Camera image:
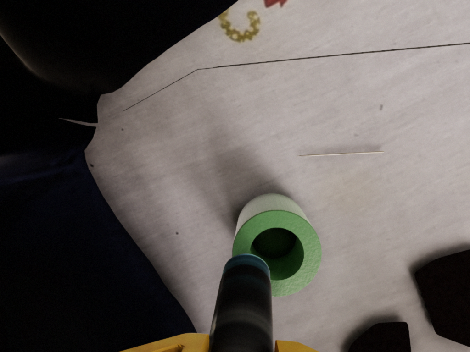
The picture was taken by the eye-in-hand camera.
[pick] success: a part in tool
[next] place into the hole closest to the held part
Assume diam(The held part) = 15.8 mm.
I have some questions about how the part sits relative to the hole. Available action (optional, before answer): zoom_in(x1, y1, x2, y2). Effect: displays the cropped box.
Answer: zoom_in(170, 132, 390, 352)
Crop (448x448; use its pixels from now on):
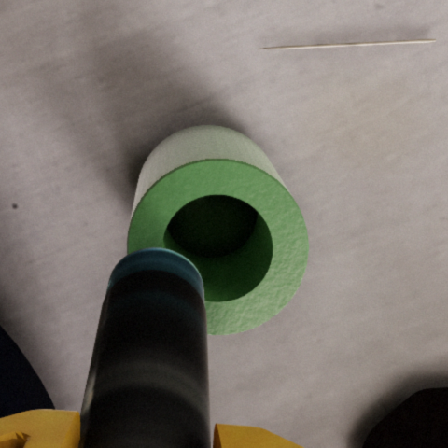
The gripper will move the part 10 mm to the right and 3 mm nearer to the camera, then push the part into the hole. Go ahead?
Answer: Not yet. Swing the part's tail end 2° to the right and 14° nearer to the camera, pivoting on its leading end. Then make that move, and guide it straight in.
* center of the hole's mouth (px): [217, 248]
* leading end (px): [155, 288]
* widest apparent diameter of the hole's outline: 110 px
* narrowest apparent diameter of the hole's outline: 107 px
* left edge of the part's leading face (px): [108, 289]
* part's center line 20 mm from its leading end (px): [148, 374]
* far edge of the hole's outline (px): [220, 302]
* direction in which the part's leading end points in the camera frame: [0.07, -0.34, 0.94]
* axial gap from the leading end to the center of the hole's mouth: 9 mm
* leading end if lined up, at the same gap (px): [220, 266]
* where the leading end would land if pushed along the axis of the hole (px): [157, 269]
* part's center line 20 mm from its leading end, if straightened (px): [152, 341]
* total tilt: 14°
